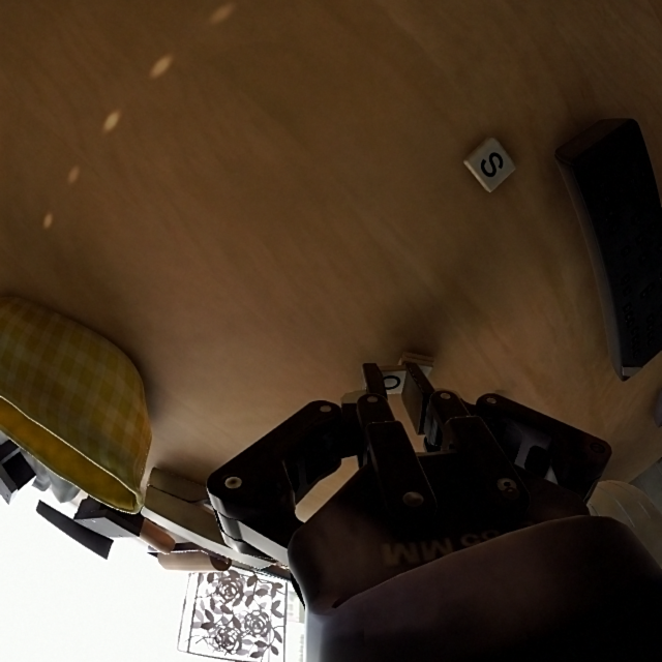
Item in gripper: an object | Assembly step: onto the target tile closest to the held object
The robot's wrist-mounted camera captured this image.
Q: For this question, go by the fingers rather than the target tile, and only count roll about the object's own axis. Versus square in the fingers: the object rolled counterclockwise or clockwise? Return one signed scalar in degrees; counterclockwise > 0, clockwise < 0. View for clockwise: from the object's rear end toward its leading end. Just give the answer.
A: -1
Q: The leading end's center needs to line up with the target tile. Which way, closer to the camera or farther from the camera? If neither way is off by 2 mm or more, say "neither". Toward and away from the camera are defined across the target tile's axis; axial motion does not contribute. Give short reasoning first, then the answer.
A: Leading end at (388, 377), target tile at (412, 376)
Gap along the axis ≈ 2.7 mm
Pushed straight on, it lands at (387, 373)
Its miss has a component of 9.8 px closer to the camera
Scale that way ≈ 1.36 px/mm
Offset = 9.8 / 1.36 = 7.2 mm
=> farther
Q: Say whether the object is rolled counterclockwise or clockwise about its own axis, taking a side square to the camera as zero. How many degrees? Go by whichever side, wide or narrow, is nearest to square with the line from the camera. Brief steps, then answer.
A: Across its leading end, its midline runs from (370, 377) to (405, 376)
Square to the camera, that would run from (370, 380) to (405, 373)
So it's rolled about 15° clockwise
=> 15° clockwise
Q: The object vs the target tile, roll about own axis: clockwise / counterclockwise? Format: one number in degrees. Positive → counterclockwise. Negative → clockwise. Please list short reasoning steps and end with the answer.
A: Across its leading end, its midline runs from (370, 377) to (405, 376)
Matched to the target tile, that would run from (371, 374) to (404, 379)
So it's rolled about 14° counterclockwise
=> 14
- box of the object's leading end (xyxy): [369, 364, 408, 389]
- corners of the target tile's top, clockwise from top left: (403, 360), (434, 366), (421, 391), (390, 386)
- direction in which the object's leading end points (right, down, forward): [-0.02, -0.63, 0.78]
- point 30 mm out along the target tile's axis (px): (425, 417)
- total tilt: 6°
